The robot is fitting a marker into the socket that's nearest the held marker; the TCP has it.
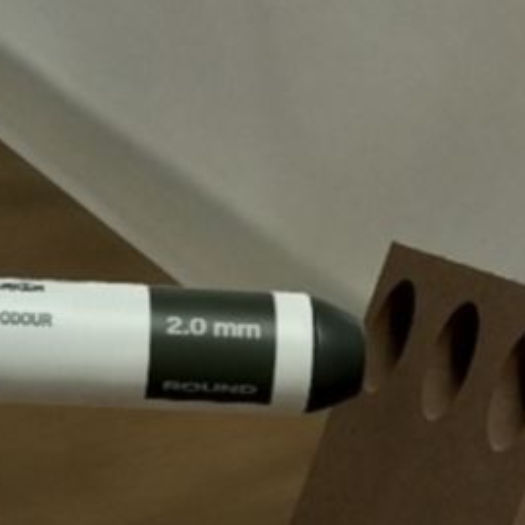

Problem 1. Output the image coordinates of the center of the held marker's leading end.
(361, 357)

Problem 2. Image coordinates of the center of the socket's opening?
(450, 360)

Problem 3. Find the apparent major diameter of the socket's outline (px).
125

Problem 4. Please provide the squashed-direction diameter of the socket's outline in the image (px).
41

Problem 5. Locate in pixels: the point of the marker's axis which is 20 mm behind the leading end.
(215, 350)

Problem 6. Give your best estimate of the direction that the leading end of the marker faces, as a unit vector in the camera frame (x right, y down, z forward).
[0.99, 0.04, 0.15]

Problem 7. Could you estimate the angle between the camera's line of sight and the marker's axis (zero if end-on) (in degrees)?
81

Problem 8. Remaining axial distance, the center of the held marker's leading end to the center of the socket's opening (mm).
14.8 mm

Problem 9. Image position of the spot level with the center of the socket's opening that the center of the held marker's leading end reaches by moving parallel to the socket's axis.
(457, 391)

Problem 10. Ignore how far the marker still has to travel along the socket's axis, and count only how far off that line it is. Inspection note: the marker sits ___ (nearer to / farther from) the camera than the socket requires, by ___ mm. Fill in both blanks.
Nearer to, 7.2 mm

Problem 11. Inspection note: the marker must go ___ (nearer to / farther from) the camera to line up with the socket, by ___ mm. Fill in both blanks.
Farther from, 7.2 mm

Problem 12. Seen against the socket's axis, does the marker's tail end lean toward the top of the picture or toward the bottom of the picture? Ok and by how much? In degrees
17° down

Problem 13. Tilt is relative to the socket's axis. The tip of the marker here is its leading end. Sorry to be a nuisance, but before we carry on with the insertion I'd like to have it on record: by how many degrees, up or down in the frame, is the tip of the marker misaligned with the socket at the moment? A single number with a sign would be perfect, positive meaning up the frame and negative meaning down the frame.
+17°

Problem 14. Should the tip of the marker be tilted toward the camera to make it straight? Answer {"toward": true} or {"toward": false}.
{"toward": false}

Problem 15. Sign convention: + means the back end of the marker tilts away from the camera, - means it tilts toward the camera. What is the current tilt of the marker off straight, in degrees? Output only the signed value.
+9

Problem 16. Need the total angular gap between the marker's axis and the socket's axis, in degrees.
19
